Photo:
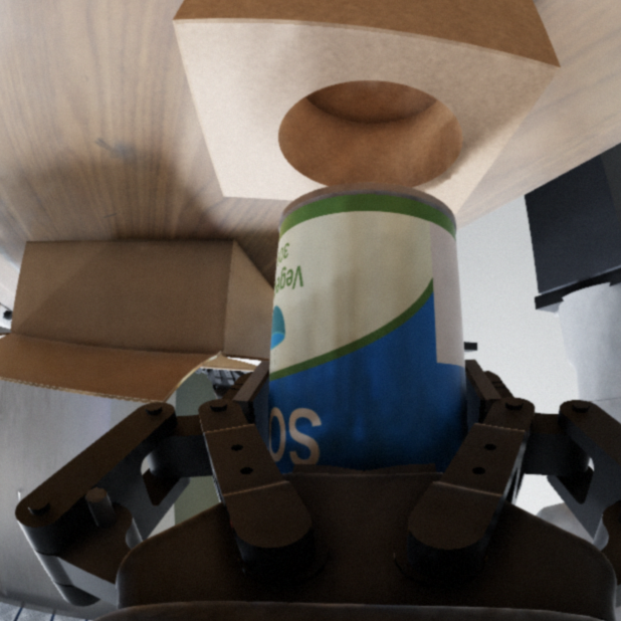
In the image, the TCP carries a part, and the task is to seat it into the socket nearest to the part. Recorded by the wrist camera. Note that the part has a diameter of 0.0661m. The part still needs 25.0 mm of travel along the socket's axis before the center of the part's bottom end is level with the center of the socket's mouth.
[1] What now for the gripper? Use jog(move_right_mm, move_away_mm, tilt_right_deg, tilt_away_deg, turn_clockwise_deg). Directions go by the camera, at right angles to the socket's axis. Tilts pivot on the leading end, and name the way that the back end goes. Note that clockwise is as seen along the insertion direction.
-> jog(0.2, -18.2, -1, 1, 0)
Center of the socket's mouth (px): (370, 146)
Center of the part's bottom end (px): (367, 229)
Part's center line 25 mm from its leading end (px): (367, 293)
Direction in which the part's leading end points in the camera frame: [-0.01, -0.93, 0.37]
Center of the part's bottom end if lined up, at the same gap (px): (368, 206)
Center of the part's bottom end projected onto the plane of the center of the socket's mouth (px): (368, 173)
